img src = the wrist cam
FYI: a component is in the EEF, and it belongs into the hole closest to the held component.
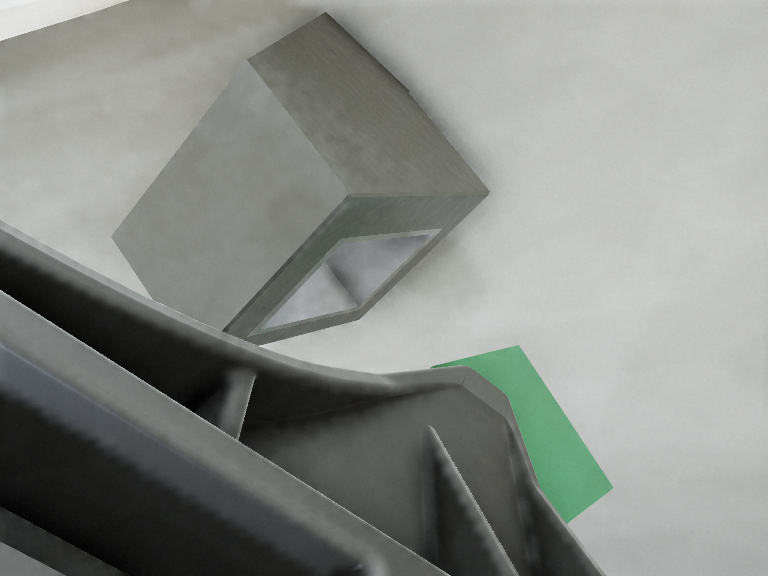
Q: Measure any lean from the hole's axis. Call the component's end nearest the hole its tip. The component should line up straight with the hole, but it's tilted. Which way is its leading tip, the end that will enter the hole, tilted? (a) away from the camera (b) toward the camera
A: a
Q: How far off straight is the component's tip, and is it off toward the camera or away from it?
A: 2°, away from the camera
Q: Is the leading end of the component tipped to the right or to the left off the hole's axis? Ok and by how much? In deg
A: 5° right
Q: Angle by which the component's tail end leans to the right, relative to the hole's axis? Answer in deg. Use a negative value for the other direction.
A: -5
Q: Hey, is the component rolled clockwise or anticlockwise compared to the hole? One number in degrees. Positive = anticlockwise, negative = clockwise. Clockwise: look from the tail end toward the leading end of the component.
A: 0
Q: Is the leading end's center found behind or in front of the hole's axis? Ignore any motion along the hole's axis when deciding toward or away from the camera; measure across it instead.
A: in front
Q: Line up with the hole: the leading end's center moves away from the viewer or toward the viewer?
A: away
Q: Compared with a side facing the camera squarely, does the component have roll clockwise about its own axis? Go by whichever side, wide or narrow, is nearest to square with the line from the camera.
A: no
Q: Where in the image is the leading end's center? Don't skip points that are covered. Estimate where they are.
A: (434, 388)
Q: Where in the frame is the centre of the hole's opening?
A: (351, 279)
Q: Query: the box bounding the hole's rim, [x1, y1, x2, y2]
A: [259, 233, 432, 329]
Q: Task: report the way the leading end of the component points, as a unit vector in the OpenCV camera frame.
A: [-0.51, -0.81, 0.29]
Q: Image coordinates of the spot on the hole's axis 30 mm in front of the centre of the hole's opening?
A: (427, 380)
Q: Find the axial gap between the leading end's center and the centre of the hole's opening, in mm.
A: 34.2
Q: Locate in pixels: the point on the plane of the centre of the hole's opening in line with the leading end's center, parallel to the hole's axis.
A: (341, 262)
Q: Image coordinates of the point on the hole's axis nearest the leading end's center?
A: (438, 395)
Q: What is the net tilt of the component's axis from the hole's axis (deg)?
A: 6
